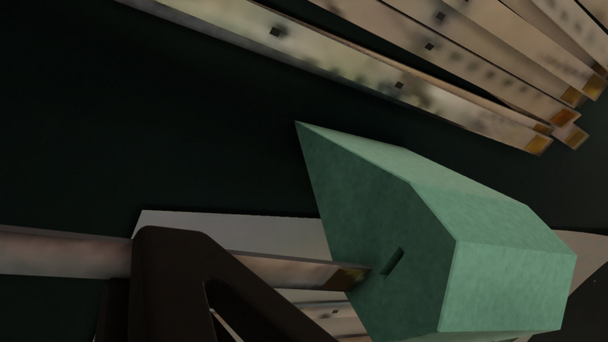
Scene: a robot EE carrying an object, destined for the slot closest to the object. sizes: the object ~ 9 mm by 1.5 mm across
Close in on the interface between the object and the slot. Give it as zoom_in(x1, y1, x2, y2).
zoom_in(250, 162, 430, 342)
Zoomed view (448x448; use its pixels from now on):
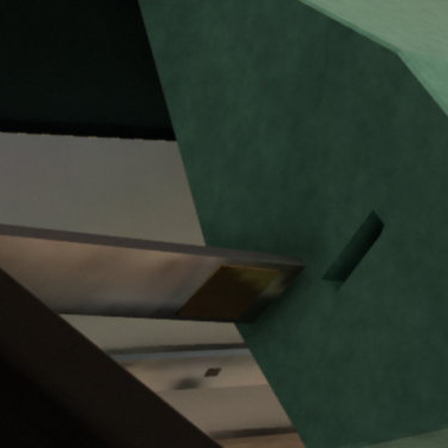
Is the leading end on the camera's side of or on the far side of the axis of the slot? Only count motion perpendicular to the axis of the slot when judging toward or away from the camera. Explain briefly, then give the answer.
Leading end at (275, 290), slot at (352, 254)
Gap along the axis ≈ 1.8 mm
Pushed straight in, it lands at (288, 291)
Its miss has a component of 62.4 px away from the camera
Scale that way ≈ 6.92 px/mm
Offset = 62.4 / 6.92 = 9.0 mm
Answer: Far side
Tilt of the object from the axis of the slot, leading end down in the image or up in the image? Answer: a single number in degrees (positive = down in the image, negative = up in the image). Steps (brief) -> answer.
Leading end at (275, 290)
20 mm back along its center line: (146, 280)
If it were straight, that would be at (121, 282)
The difference has a component of 3.9 px up in the image
At about 10.74 px/mm, that's 3.9 / 10.74 = 0.4 mm
Its back end leans asin(0.4 / 20) = 1° that way, so its leading end points down in the image
Answer: 1
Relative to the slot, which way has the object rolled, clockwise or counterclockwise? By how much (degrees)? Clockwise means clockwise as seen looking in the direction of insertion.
Clockwise, 2°
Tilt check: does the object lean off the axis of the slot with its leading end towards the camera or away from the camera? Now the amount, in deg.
Away, 10°
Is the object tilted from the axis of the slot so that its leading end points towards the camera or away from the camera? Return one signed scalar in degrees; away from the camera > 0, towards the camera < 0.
10
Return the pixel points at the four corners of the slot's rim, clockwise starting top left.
(373, 209), (386, 227), (332, 298), (320, 280)
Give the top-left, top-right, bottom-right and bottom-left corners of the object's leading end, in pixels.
(299, 256), (306, 266), (252, 324), (246, 314)
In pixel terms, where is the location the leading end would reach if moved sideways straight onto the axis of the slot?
(339, 253)
